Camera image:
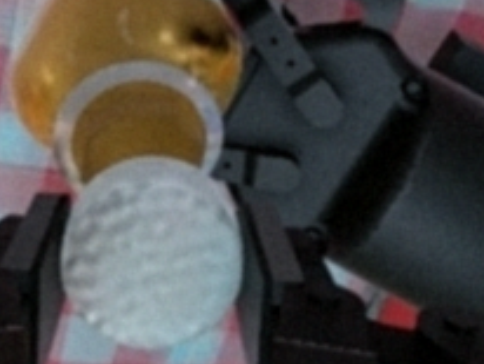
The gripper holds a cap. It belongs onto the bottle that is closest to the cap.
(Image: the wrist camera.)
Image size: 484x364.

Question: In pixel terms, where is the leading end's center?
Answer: (153, 238)
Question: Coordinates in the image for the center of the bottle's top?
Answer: (143, 164)
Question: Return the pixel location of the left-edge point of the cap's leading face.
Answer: (68, 251)
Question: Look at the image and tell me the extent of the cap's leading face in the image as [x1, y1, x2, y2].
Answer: [67, 156, 238, 317]
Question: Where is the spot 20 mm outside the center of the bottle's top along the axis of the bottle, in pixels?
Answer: (152, 215)
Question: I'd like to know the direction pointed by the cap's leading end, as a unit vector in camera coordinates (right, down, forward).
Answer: [0.00, -0.17, 0.99]
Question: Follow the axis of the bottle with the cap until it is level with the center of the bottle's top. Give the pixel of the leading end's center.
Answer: (142, 177)
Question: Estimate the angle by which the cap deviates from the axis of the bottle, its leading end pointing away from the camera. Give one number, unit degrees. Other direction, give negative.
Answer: 14
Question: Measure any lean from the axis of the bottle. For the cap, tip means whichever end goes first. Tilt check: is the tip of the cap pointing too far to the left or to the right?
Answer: right
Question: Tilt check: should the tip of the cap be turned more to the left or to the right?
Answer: left
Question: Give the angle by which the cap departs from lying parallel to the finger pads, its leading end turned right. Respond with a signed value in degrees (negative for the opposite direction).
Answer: 0
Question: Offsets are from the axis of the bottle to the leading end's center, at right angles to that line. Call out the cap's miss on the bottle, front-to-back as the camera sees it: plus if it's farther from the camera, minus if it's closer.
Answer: +3.4 mm
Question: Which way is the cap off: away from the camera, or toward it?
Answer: away
